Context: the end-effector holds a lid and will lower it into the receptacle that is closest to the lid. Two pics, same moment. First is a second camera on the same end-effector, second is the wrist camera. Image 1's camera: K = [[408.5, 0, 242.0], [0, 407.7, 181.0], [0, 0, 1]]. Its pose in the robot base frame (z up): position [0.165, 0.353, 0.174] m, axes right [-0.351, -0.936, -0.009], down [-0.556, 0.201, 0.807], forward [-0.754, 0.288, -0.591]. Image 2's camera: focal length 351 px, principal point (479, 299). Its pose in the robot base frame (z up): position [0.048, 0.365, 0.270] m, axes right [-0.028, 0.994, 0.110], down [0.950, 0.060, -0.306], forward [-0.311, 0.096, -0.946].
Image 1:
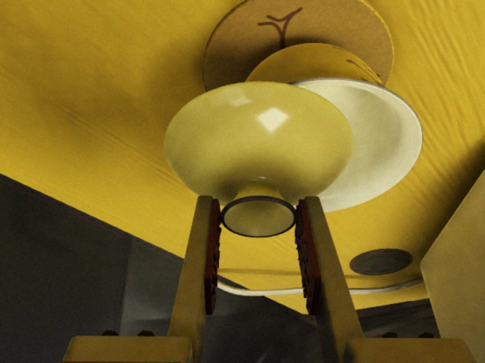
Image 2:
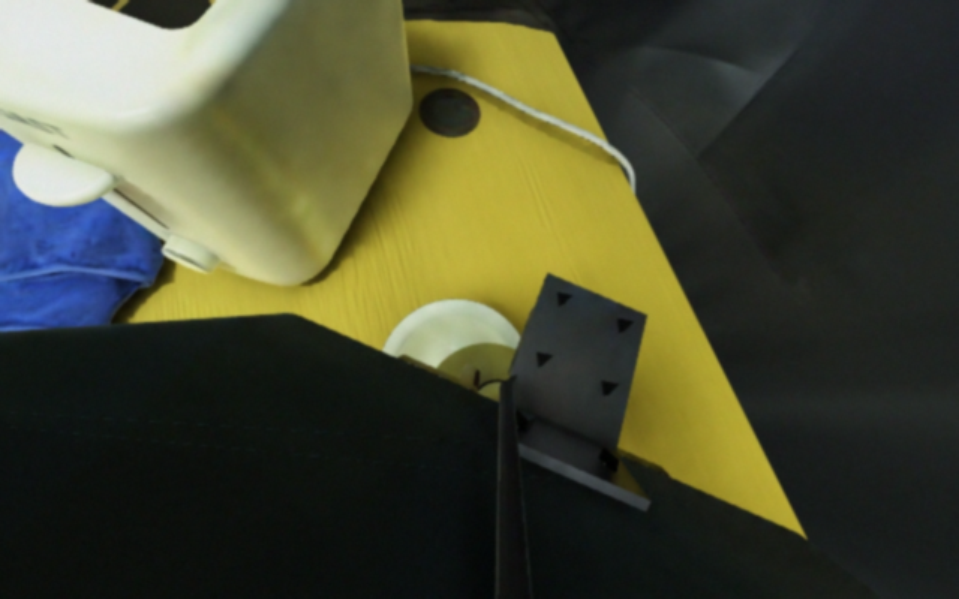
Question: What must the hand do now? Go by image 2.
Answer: Shift the lid 18.1 mm left and 21.4 mm toward the top of the picture. Then guide it straight in.
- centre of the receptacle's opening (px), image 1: (313, 159)
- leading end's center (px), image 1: (258, 153)
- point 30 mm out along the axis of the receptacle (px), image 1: (320, 218)
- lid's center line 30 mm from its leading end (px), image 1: (258, 217)
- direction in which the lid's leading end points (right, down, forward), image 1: [0.01, -0.81, 0.59]
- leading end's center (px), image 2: (489, 410)
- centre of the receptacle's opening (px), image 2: (456, 371)
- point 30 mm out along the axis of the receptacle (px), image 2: (459, 365)
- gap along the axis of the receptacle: 7.3 mm
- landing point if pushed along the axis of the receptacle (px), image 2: (487, 410)
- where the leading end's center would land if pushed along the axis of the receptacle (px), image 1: (257, 139)
